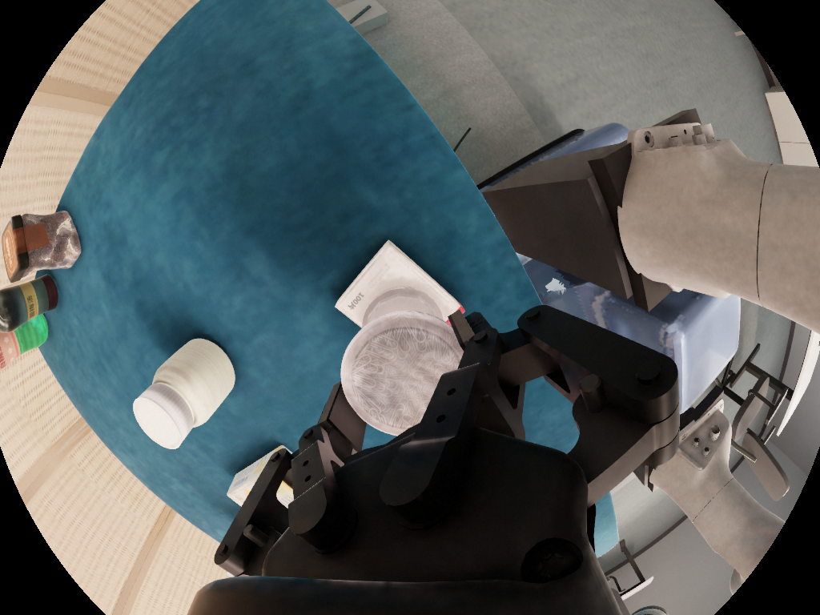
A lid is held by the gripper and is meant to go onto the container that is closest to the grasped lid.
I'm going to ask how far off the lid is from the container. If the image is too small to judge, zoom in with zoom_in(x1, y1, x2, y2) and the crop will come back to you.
zoom_in(240, 200, 510, 470)
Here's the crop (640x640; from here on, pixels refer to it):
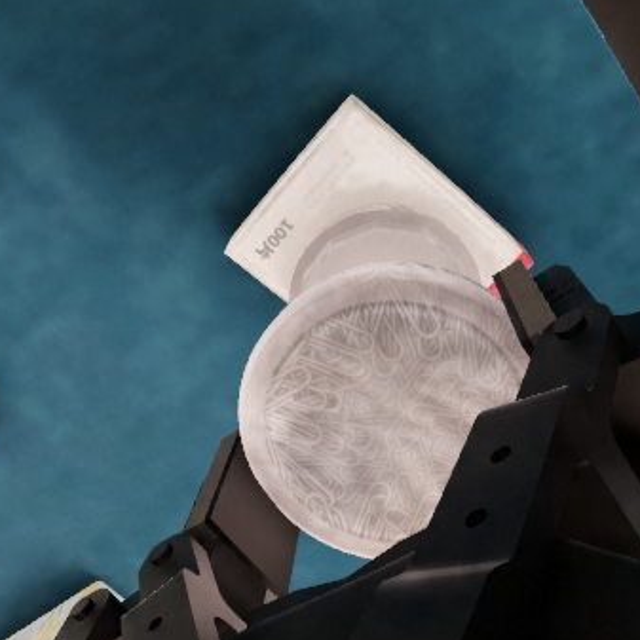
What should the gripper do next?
Tilt the lid's back end 6.1 degrees to the right and 9.0 degrees further from the camera, pivoting on its leading end. Shift the lid 11 mm further from the camera. Then guide it straight on.
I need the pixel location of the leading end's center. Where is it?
(398, 411)
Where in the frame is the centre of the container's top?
(387, 314)
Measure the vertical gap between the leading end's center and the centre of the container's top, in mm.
76 mm
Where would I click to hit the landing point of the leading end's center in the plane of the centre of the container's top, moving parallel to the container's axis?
(382, 280)
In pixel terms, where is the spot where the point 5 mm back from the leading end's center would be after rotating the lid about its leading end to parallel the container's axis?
(400, 424)
